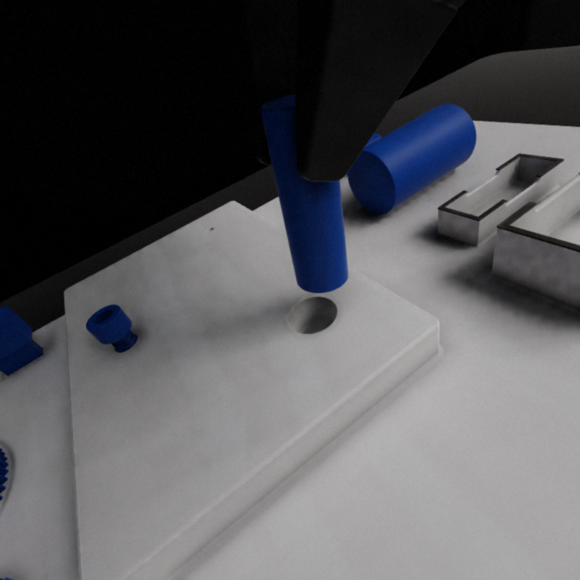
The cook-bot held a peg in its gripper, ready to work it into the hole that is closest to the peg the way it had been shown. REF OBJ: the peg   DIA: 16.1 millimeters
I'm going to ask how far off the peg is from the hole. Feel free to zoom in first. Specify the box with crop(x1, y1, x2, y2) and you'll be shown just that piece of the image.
crop(200, 110, 460, 370)
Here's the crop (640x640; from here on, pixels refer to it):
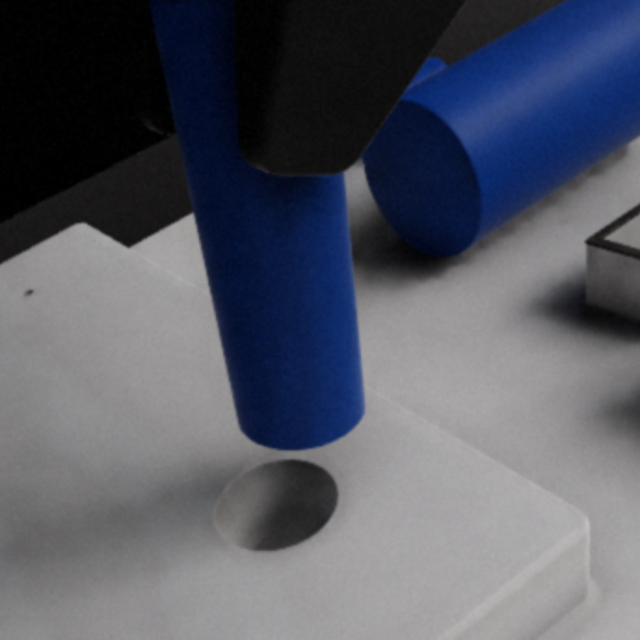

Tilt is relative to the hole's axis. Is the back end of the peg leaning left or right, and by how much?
Right, 6°

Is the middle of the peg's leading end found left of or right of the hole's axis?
right

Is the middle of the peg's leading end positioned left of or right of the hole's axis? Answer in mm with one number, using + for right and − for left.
6.7

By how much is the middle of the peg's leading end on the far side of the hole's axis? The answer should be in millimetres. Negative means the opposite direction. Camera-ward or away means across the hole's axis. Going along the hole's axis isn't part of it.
1.2

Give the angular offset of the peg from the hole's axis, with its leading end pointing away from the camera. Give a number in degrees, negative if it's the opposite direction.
-1

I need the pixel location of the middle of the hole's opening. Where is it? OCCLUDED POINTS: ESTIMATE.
x=275, y=502

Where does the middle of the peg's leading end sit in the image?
x=301, y=412

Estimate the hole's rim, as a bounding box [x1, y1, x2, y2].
[215, 459, 336, 549]

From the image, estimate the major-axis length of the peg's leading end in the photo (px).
128

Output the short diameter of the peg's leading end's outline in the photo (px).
76

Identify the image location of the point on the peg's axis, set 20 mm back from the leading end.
x=279, y=269

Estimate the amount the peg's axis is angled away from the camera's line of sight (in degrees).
54

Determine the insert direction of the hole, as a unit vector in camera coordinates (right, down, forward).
[0.27, 0.74, 0.62]

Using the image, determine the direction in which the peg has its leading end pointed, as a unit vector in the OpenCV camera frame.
[0.18, 0.77, 0.61]

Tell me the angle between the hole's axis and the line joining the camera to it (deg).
47

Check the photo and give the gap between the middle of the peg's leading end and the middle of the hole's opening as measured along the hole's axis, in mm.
12.5

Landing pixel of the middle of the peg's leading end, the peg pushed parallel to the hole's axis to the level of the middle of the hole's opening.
x=320, y=482

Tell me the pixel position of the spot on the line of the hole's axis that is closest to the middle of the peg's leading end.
x=251, y=433

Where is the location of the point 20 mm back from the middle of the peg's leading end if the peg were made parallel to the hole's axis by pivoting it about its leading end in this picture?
x=262, y=276
